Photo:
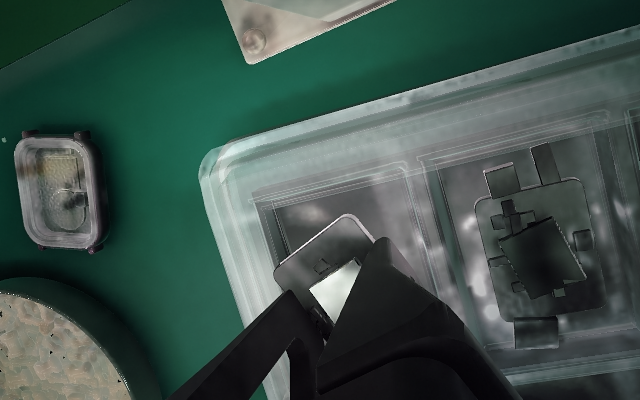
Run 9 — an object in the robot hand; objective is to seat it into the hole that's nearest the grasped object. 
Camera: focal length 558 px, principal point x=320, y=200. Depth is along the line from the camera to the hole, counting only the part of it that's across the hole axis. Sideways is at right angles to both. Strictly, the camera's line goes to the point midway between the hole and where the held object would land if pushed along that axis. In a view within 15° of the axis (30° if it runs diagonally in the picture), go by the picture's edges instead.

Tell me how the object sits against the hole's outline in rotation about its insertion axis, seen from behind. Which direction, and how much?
Counterclockwise, 24 degrees

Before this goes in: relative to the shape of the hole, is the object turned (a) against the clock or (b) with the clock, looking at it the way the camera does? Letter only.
a

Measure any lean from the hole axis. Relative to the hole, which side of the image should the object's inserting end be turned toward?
Right

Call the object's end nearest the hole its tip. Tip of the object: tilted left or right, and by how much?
Left by 2°

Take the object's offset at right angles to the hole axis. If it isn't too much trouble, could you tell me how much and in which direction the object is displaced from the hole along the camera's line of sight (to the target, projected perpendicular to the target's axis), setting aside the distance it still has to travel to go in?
2.5 mm toward the camera
